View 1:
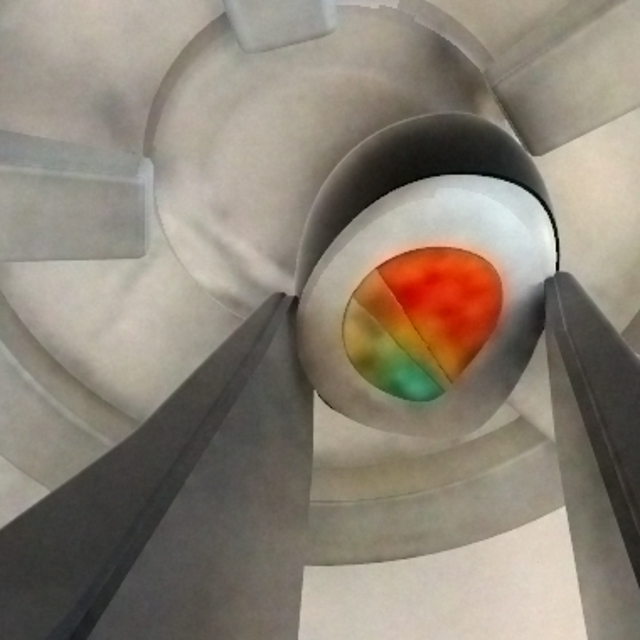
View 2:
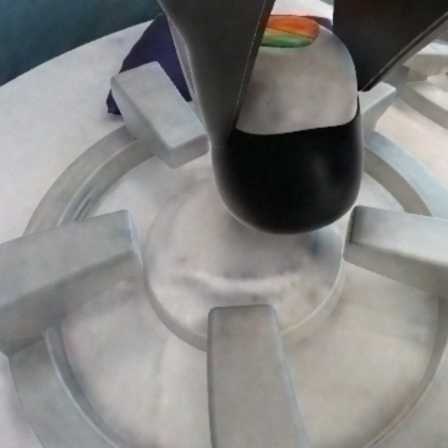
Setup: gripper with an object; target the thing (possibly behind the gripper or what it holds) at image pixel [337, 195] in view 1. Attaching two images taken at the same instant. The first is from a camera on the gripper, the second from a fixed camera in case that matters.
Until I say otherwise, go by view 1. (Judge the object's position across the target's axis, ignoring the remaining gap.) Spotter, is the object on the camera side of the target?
No
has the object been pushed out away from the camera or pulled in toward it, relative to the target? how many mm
pushed out away from the camera, 2.4 mm
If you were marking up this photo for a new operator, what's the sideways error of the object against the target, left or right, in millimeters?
Right, 9.6 mm
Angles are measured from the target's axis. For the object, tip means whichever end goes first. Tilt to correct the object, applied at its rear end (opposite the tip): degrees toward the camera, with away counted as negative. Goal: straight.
-5°
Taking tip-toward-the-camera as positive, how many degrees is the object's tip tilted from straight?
-5 degrees
